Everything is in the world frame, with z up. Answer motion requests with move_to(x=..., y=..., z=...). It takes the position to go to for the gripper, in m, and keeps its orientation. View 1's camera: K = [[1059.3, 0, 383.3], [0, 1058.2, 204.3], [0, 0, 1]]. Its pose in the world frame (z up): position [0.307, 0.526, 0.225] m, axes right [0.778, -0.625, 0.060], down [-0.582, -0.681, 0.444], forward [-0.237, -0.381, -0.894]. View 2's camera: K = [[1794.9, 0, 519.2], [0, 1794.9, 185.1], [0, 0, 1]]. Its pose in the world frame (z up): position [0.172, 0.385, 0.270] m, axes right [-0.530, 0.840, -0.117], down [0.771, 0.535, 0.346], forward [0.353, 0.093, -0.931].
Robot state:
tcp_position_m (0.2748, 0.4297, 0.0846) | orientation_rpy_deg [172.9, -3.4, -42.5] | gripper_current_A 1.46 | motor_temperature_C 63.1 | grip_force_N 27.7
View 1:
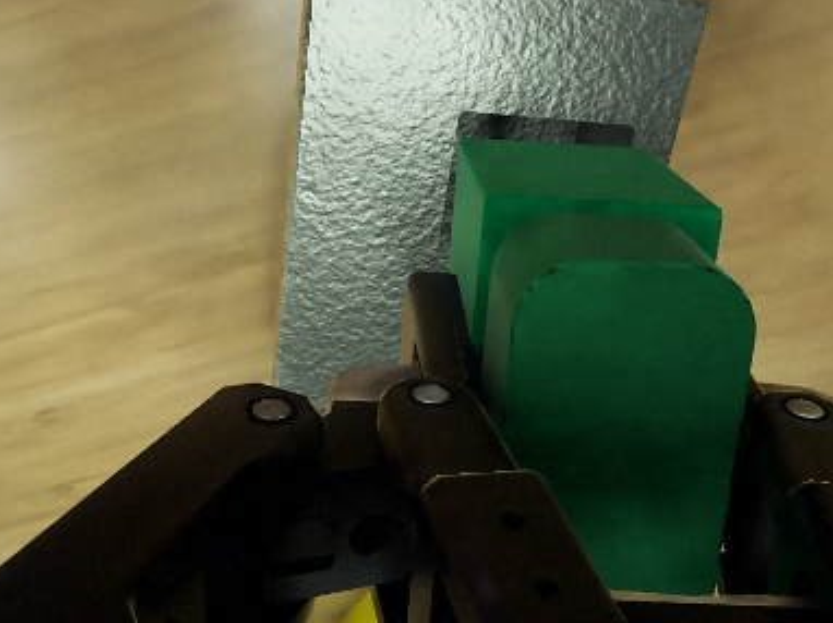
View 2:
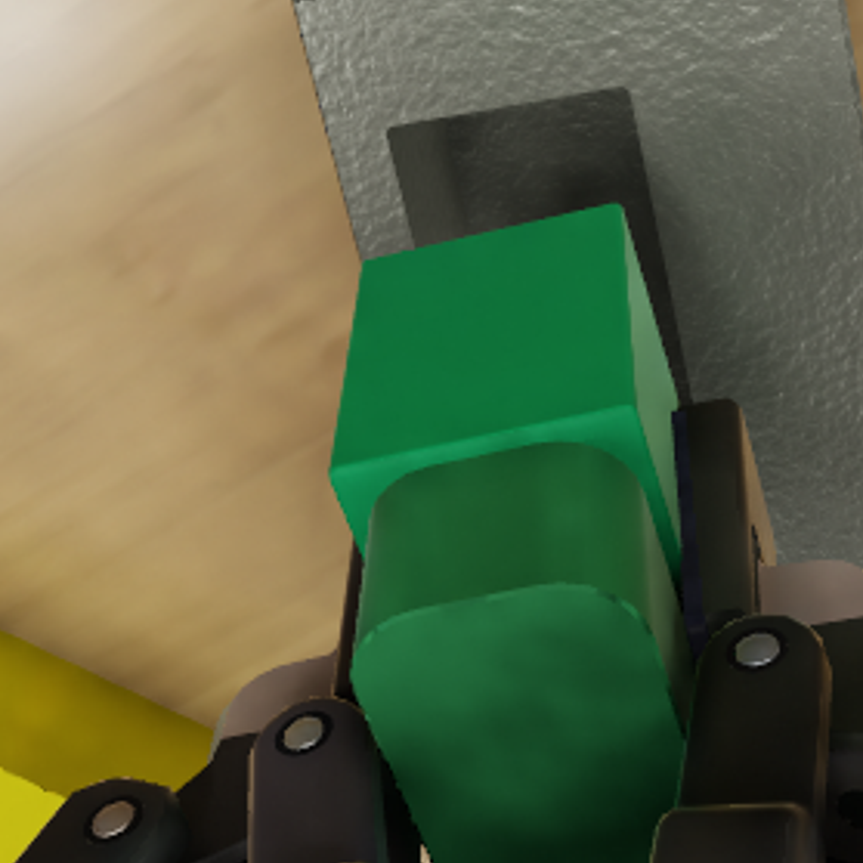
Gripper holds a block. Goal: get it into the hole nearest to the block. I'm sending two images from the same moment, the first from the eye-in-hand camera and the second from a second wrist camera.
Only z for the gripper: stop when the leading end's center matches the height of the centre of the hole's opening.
move_to(x=0.2748, y=0.4297, z=0.0602)
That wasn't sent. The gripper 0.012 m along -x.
move_to(x=0.2628, y=0.4297, z=0.0846)
